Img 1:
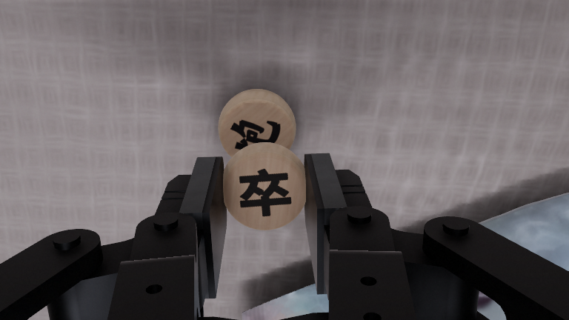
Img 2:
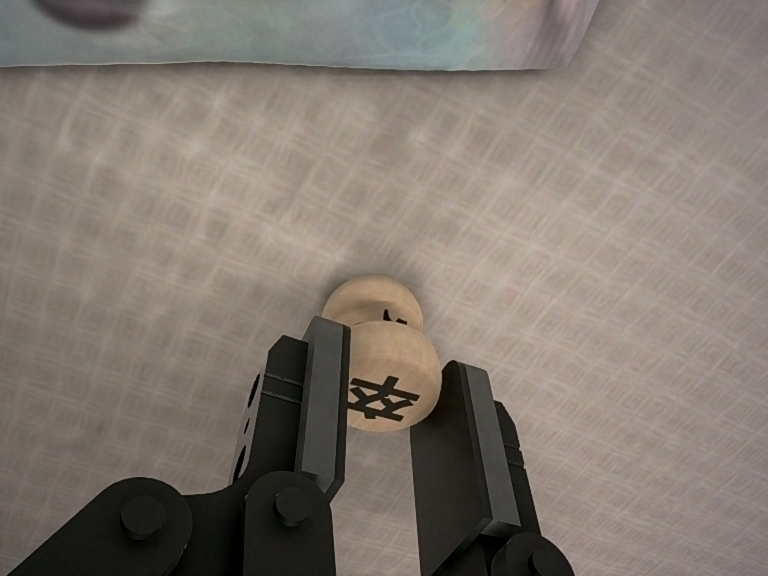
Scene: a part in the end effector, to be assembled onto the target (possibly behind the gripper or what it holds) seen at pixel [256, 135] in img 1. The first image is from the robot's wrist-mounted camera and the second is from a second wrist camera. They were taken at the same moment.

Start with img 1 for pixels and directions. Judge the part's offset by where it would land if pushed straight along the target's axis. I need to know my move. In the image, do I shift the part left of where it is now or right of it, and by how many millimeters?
Left of it, 3.0 mm
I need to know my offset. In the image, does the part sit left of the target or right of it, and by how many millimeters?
Right of it, 3.0 mm
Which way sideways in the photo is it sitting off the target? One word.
right
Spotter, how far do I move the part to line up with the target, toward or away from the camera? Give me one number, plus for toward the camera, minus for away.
+6.4 mm
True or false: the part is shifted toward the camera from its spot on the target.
False
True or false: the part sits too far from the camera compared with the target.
True
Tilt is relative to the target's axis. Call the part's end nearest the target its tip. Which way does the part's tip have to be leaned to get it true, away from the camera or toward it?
Toward
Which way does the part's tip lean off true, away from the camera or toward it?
Away
